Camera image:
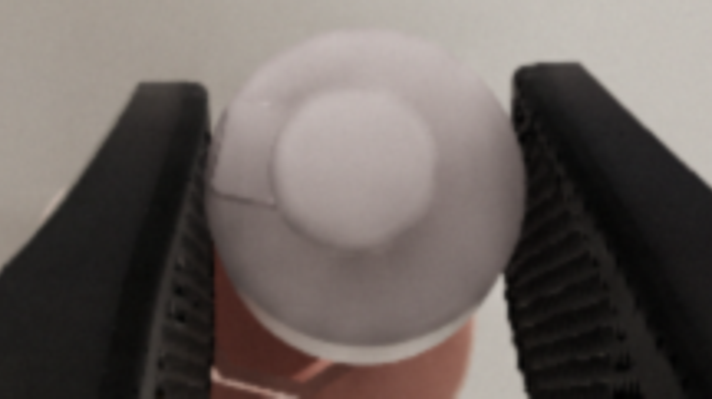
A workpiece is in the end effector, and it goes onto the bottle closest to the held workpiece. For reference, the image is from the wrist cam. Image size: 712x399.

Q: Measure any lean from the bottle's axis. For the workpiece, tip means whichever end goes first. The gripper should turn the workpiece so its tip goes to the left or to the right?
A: So the tip goes to the left.
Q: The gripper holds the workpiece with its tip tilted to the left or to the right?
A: The tip is tilted to the right.
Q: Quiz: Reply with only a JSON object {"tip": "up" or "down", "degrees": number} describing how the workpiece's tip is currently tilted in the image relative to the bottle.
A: {"tip": "down", "degrees": 5}
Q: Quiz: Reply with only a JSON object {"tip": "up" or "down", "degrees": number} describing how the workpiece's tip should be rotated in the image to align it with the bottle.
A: {"tip": "up", "degrees": 5}
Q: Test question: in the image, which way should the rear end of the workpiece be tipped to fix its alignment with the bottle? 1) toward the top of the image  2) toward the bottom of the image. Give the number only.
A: 2
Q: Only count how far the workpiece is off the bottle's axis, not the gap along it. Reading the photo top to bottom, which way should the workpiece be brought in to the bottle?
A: Toward the bottom
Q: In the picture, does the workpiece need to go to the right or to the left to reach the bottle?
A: It needs to go to the left.
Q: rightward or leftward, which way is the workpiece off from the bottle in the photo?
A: rightward
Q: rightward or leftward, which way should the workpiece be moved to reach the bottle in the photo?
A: leftward
